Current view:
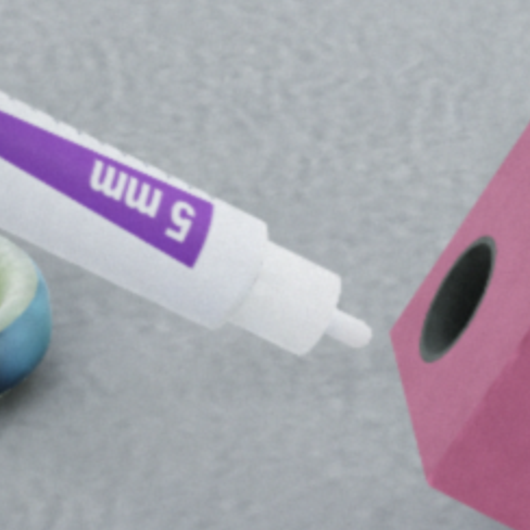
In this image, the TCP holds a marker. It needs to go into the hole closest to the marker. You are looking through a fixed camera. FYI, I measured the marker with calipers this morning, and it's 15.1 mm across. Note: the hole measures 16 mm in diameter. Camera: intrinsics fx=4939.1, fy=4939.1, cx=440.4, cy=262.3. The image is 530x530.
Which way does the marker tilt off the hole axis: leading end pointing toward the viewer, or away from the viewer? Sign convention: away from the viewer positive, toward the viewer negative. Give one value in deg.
1.0
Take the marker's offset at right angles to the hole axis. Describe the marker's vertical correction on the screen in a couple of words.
Move it up
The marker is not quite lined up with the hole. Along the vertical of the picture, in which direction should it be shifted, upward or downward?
Upward
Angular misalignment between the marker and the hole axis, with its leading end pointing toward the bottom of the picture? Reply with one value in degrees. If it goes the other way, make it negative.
-1.2
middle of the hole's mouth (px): (457, 299)
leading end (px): (369, 340)
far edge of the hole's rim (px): (439, 290)
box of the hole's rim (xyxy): [423, 243, 491, 355]
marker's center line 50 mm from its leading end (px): (26, 172)
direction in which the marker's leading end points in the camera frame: [0.84, 0.42, 0.33]
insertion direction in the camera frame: [0.84, 0.44, 0.32]
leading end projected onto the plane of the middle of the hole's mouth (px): (422, 367)
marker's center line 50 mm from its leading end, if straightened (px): (28, 164)
